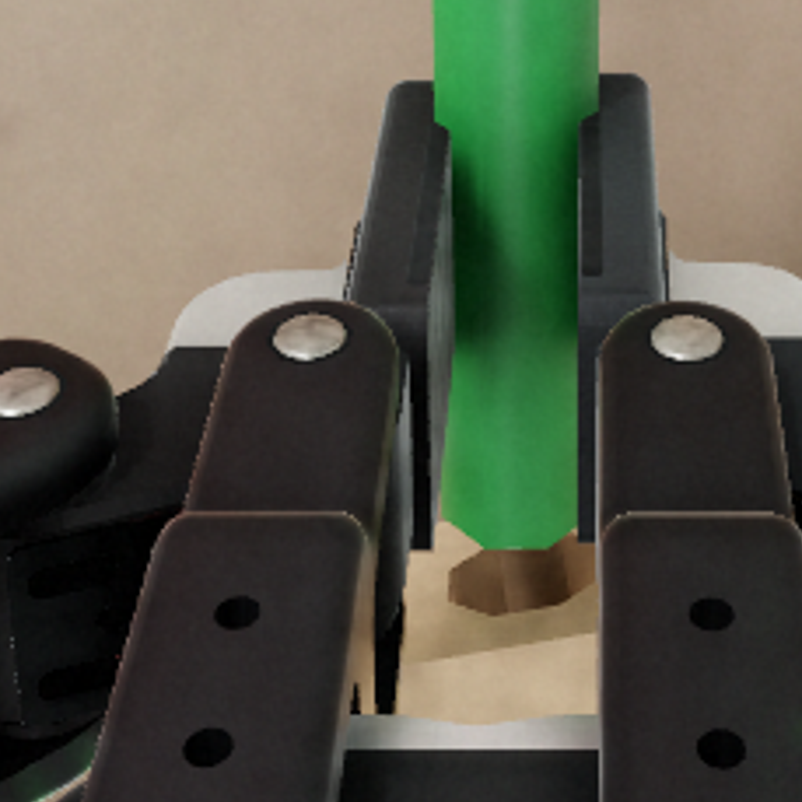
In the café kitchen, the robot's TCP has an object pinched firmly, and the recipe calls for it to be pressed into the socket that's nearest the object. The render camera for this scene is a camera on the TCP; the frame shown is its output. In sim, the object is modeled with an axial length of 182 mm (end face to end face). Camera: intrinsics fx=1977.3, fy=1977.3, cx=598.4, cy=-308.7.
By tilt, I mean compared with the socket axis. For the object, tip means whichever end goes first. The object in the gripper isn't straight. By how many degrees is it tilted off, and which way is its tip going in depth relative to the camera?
18°, tip away from the camera
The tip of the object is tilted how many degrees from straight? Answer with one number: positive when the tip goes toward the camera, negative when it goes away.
-18°
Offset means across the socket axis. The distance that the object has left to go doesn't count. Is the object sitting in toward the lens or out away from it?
in
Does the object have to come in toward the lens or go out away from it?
out
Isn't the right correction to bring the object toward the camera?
No
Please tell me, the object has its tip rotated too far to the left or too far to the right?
Too far to the left.
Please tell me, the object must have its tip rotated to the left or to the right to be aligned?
To the right.
